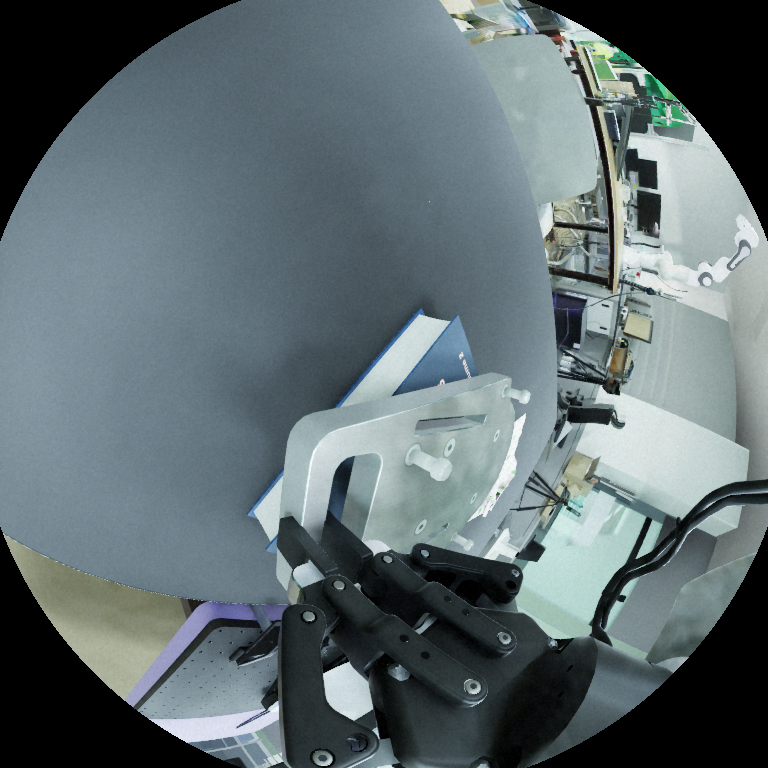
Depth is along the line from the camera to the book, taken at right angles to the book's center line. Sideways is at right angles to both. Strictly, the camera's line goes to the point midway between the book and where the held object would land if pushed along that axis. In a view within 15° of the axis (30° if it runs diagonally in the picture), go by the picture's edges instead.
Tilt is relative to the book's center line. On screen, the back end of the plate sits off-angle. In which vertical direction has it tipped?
Up
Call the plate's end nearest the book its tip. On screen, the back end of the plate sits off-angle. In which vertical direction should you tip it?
Down
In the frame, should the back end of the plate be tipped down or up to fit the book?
down
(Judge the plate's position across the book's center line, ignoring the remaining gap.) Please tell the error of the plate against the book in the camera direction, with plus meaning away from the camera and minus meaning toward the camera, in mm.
-17.1 mm
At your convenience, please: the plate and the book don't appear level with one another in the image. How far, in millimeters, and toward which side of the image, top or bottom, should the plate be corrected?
Toward the bottom, 9.5 mm
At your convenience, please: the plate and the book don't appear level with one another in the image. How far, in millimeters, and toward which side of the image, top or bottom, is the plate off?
Toward the top, 9.5 mm
